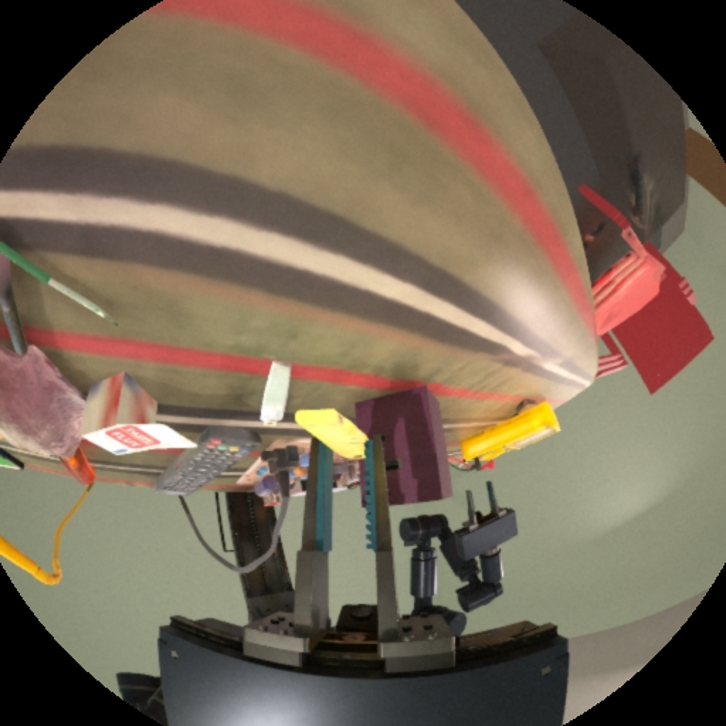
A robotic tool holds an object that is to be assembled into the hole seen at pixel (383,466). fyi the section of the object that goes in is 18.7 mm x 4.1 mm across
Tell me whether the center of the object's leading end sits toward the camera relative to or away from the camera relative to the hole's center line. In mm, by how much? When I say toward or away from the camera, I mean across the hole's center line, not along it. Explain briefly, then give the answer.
Leading end at (361, 455), hole at (383, 466)
Gap along the axis ≈ 19.9 mm
Pushed straight in, it lands at (375, 458)
Its miss has a component of 9.8 px away from the camera
Scale that way ≈ 1.41 px/mm
Offset = 9.8 / 1.41 = 7.0 mm
Answer: away, 7.0 mm

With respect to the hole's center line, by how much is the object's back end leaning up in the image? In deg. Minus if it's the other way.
5

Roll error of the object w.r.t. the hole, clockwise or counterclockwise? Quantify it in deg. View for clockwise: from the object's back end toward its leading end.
clockwise, 1 deg

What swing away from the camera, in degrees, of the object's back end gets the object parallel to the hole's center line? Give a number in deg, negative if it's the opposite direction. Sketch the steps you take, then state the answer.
Leading end at (361, 455)
50 mm back along its center line: (343, 439)
If it were straight, that would be at (312, 442)
The difference has a component of 27.0 px toward the camera
At about 1.88 px/mm, that's 27.0 / 1.88 = 14.4 mm
Its back end leans asin(14.4 / 50) = 17° that way, so its leading end points away from the camera
Answer: 17
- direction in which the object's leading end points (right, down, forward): [0.15, 0.44, 0.88]
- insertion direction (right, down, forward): [0.44, 0.39, 0.81]
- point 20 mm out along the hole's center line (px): (370, 463)
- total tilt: 17 deg
